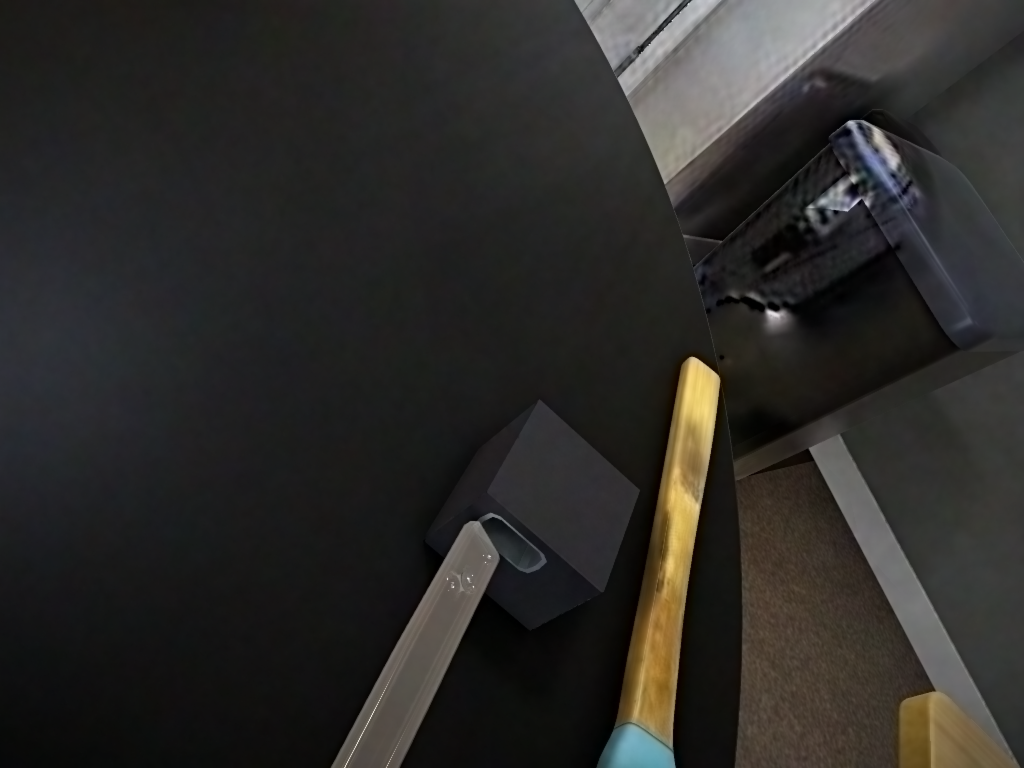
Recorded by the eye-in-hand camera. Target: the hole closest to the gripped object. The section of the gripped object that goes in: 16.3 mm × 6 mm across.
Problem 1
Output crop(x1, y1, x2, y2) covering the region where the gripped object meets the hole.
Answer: crop(350, 420, 620, 690)
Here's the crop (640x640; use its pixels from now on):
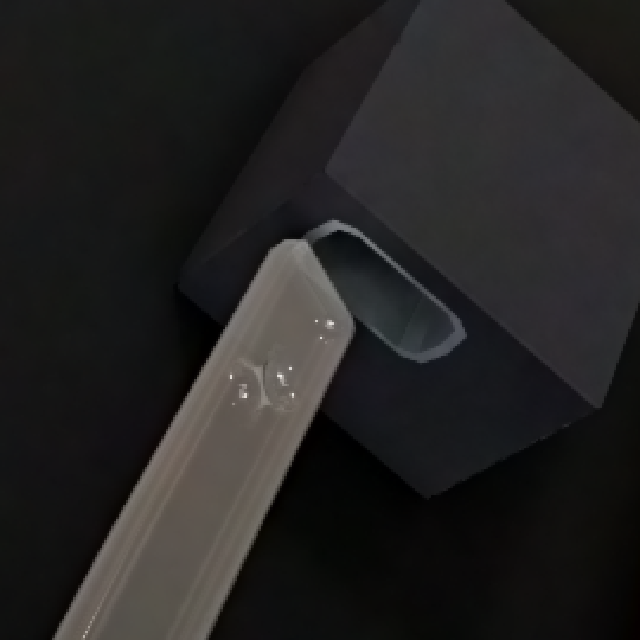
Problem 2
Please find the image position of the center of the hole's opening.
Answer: [378, 293]
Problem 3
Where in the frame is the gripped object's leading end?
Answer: [317, 281]
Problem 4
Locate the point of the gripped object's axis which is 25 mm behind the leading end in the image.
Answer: [247, 413]
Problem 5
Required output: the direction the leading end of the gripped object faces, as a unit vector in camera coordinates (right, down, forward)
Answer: [0.30, -0.46, 0.83]
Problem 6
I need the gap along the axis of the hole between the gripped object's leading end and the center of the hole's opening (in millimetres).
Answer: 3
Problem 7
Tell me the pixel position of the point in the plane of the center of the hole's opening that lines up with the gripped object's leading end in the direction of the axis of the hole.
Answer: [326, 264]
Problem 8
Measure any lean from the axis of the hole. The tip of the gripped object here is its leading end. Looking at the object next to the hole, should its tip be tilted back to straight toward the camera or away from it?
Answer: Its tip should be tilted back toward the camera.
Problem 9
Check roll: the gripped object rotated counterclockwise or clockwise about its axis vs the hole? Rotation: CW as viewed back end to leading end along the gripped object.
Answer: Clockwise
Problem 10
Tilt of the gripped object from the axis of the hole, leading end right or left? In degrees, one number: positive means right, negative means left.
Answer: -0.2
